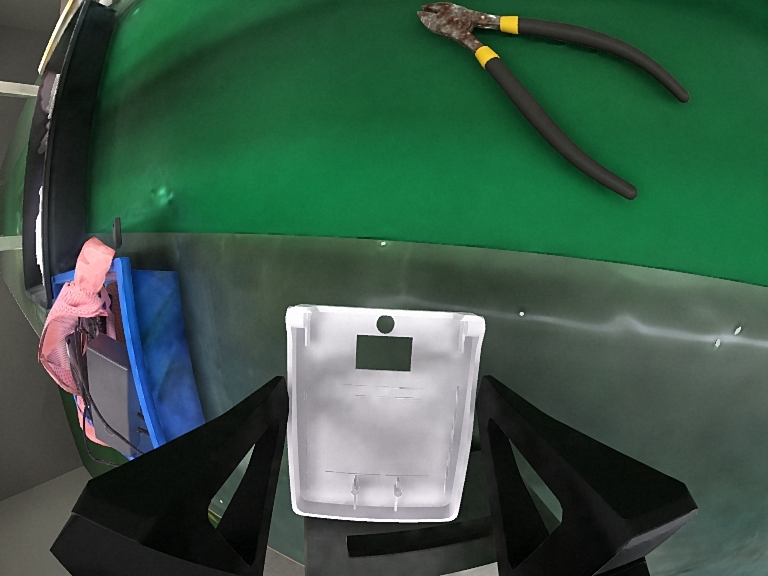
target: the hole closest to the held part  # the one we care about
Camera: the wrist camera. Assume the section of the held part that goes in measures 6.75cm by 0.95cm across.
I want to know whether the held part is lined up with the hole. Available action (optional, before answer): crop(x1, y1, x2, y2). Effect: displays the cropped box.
crop(270, 176, 670, 576)
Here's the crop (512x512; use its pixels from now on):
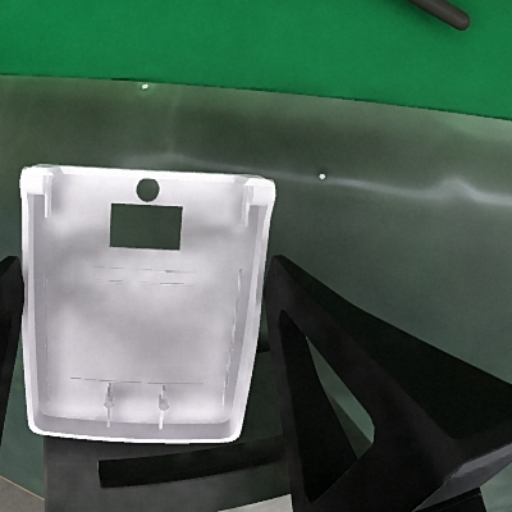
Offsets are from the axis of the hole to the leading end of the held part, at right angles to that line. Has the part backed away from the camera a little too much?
Yes
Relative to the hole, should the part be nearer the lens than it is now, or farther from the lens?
Nearer
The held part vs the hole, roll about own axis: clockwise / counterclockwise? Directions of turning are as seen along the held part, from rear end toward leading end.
clockwise
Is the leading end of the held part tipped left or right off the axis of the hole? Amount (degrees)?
right, 1°
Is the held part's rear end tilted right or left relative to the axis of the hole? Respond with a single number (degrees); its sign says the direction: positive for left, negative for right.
1
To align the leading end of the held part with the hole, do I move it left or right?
right
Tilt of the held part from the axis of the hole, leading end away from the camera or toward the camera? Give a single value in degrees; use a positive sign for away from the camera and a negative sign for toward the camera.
-6
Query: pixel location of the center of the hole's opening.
(208, 462)
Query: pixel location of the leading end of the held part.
(134, 433)
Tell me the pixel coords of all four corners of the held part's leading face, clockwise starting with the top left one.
(37, 416), (231, 424), (236, 442), (31, 433)
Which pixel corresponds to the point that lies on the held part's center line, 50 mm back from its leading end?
(142, 301)
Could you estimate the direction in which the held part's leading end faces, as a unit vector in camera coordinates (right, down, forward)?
[-0.05, 1.00, 0.06]
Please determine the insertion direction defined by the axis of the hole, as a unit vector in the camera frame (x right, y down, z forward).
[-0.06, 0.99, 0.16]
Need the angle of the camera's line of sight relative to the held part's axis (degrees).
49°
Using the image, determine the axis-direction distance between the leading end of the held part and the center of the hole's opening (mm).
5 mm
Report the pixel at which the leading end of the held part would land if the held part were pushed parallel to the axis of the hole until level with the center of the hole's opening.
(133, 443)
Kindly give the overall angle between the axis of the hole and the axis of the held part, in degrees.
6°
